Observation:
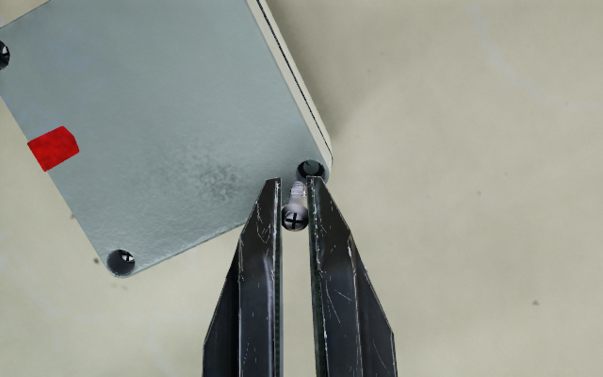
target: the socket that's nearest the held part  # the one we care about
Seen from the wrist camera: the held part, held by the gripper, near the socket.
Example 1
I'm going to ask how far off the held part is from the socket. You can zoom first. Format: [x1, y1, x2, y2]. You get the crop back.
[250, 140, 350, 240]
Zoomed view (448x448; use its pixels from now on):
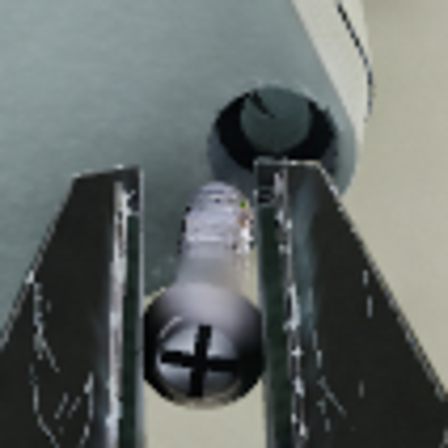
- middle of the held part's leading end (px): (218, 210)
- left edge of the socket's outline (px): (206, 151)
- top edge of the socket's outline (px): (272, 88)
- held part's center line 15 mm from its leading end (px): (207, 299)
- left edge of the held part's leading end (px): (184, 209)
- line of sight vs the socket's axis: 14°
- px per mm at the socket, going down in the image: 15.4
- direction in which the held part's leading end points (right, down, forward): [0.04, -0.34, 0.94]

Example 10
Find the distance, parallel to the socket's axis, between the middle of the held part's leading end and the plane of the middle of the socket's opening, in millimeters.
Can't tell exactly from nearly end-on: about 0 to 14 mm. A side view would help.
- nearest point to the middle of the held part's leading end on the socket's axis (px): (271, 161)
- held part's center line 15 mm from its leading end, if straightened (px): (206, 279)
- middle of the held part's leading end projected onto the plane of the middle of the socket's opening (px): (220, 201)

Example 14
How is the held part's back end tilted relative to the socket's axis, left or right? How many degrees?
0°

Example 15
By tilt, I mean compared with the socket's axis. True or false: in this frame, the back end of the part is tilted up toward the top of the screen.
False

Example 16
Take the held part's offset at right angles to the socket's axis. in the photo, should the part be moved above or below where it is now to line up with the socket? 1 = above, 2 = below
1

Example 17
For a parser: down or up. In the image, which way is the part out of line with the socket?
down
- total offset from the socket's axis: 5 mm
